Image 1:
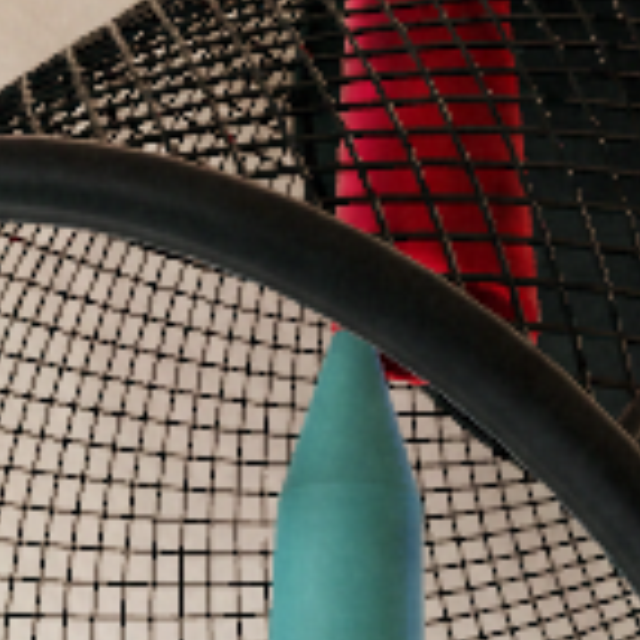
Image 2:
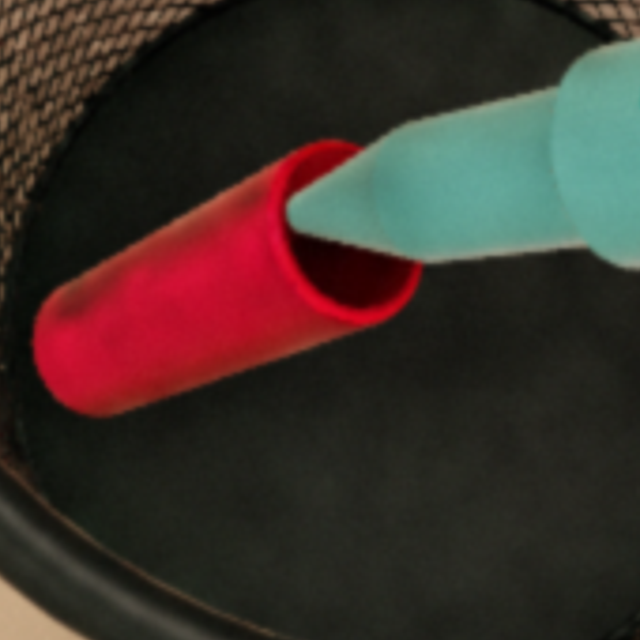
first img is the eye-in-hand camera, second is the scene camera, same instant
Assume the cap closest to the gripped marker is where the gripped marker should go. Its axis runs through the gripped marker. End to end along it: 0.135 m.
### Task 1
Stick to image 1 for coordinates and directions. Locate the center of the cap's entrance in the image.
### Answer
(435, 332)
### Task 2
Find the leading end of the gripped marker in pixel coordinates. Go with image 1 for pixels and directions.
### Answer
(352, 332)
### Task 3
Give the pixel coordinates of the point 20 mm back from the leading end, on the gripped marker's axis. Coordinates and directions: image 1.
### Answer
(348, 568)
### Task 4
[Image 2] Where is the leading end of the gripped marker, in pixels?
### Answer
(298, 213)
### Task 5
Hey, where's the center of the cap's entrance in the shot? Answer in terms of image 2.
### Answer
(351, 230)
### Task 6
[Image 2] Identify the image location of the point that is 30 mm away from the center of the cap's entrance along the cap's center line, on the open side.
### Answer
(582, 123)
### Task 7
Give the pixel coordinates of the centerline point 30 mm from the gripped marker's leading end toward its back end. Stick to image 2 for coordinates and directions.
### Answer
(567, 166)
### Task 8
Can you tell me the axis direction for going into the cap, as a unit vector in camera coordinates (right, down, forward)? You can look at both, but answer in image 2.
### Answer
[-0.63, 0.35, 0.70]
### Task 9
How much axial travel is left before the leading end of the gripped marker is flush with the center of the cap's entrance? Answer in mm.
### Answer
3.5 mm
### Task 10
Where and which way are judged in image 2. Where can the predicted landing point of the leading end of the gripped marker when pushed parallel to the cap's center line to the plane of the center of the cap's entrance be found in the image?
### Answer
(274, 225)
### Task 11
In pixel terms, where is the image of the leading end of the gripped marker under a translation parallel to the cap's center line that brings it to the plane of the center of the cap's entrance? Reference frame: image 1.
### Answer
(352, 297)
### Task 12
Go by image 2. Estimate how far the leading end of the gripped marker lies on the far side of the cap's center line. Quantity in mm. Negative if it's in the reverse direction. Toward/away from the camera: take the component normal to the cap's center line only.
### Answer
-7.4
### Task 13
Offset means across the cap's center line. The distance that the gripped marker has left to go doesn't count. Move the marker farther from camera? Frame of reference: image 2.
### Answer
Yes
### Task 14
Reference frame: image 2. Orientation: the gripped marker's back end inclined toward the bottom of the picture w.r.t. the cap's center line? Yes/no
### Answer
Yes
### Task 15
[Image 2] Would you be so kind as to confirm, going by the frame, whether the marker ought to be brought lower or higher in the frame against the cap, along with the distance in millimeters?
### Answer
Lower, 3.1 mm
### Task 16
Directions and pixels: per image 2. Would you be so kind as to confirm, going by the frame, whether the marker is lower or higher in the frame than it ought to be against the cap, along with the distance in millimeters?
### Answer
Higher, 3.1 mm
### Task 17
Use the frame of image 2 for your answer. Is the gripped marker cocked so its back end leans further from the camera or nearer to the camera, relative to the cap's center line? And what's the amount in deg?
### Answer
Further, 2 degrees
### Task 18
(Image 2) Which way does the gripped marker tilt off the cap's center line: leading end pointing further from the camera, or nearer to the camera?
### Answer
Nearer
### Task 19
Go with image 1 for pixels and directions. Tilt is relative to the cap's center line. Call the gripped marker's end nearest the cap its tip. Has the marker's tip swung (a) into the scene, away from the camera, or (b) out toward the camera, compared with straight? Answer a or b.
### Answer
b
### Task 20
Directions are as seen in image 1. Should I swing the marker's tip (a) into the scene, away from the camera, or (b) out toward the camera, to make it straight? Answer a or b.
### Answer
a
